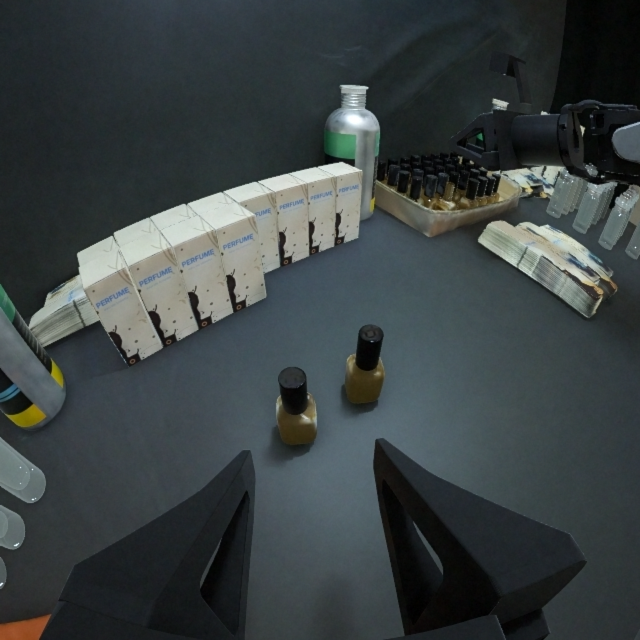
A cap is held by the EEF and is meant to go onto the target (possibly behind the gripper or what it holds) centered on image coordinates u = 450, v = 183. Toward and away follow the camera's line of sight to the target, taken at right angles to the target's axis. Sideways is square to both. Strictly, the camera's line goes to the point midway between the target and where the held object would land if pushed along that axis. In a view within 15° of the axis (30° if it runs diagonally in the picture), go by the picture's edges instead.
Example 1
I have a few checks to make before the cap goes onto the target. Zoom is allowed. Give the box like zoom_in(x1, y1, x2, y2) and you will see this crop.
zoom_in(420, 110, 520, 210)
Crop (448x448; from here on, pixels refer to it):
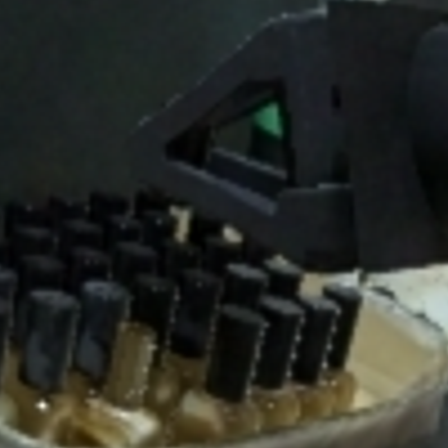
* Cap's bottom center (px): (172, 201)
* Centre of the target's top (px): (137, 329)
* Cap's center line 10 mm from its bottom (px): (178, 170)
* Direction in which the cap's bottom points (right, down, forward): [0.00, 0.69, 0.72]
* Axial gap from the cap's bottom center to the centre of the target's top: 43.7 mm
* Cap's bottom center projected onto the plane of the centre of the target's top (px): (146, 335)
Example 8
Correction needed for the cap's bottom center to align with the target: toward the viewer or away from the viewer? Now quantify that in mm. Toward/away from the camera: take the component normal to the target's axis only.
Can't tell exactly from this view: somewhere between 12.0 mm toward and 7.0 mm away. A closer look or another angle would help.
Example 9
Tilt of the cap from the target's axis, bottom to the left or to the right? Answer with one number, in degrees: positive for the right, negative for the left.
-1
